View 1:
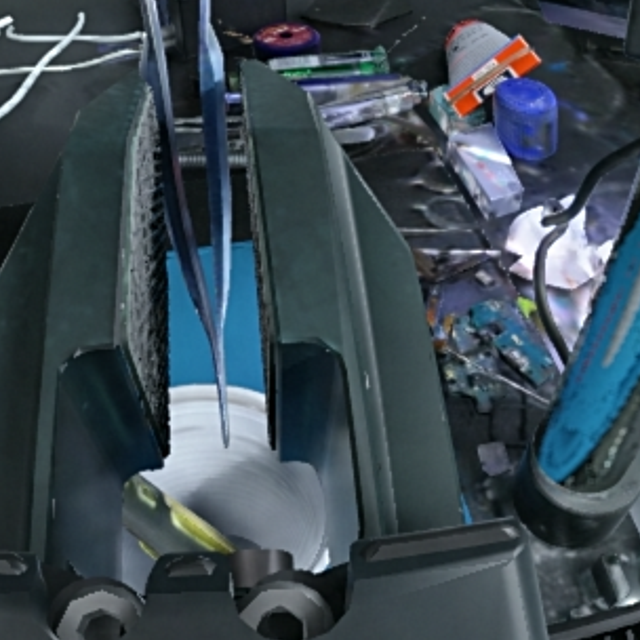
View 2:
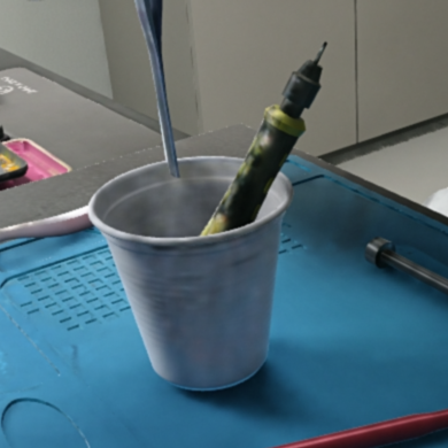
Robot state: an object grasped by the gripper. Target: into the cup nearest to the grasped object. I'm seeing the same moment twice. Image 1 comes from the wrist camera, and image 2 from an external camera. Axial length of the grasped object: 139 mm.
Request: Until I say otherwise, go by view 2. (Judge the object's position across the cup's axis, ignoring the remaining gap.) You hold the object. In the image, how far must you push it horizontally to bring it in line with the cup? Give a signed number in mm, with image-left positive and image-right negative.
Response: -5 mm
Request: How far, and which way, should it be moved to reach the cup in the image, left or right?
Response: 5 mm right
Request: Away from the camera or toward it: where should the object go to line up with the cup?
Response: Away from it
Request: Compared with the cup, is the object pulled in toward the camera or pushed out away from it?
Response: Pulled in
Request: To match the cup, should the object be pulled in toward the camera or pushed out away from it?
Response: Pushed out
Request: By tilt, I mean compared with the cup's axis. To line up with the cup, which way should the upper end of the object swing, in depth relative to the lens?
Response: Toward the lens
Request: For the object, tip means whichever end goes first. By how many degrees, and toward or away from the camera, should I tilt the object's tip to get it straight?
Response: 4 degrees, away from the camera.
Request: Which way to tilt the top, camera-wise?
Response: Toward the camera.
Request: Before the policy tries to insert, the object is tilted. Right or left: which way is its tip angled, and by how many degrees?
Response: Right, 2 degrees
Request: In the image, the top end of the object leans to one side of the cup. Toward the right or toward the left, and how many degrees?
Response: Toward the left, 2°
